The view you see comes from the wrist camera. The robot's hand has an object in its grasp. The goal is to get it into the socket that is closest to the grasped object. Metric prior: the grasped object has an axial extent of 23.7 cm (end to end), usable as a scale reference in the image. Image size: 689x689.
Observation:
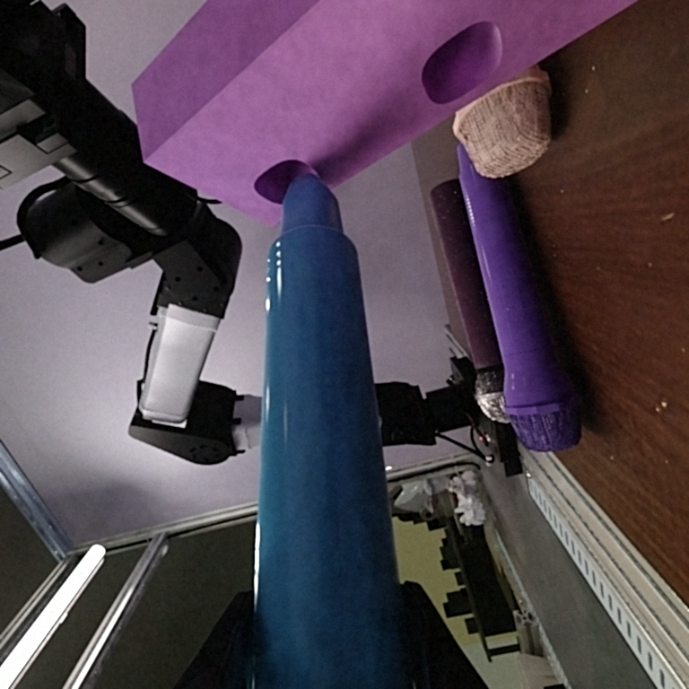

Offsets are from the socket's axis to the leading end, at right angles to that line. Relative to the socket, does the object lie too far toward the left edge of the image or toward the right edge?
It lies too far toward the right edge.

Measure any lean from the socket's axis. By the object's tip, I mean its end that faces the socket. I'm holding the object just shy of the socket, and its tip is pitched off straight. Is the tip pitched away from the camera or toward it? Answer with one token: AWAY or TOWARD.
AWAY

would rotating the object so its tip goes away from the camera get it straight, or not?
no

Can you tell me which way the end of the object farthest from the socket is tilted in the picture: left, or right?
Left

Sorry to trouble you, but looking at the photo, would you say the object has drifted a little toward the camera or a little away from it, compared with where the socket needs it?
away
